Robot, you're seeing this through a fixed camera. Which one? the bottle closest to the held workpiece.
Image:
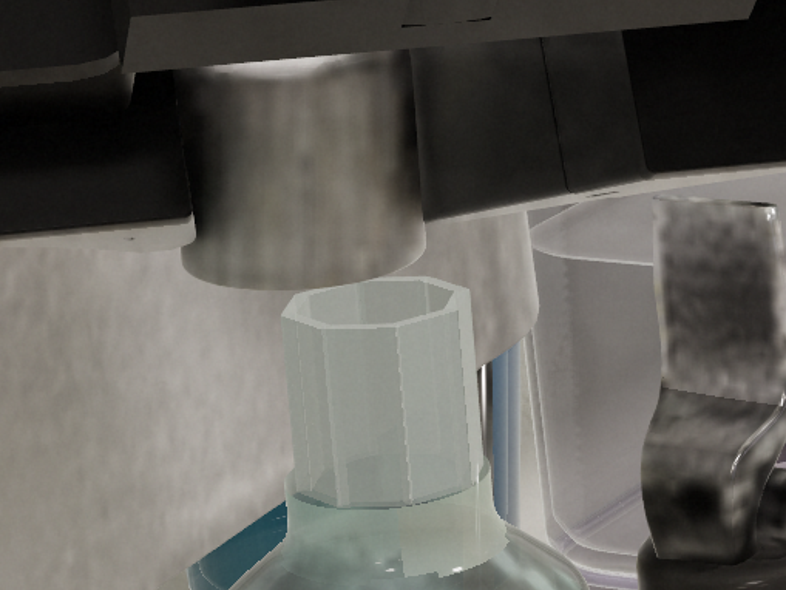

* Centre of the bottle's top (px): [375, 302]
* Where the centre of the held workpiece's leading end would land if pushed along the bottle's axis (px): [308, 298]
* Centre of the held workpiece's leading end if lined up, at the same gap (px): [372, 259]
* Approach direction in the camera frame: [0.07, 0.96, 0.28]
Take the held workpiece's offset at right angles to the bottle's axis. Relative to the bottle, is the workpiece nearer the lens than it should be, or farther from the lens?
Farther
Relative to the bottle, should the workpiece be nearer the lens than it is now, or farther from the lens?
Nearer
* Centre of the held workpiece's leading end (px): [304, 256]
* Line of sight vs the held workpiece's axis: 73.7°
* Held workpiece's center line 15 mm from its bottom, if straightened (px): [290, 101]
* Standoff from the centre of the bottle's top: 4 mm
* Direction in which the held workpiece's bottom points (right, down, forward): [0.05, 0.96, 0.29]
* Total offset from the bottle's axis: 7 mm
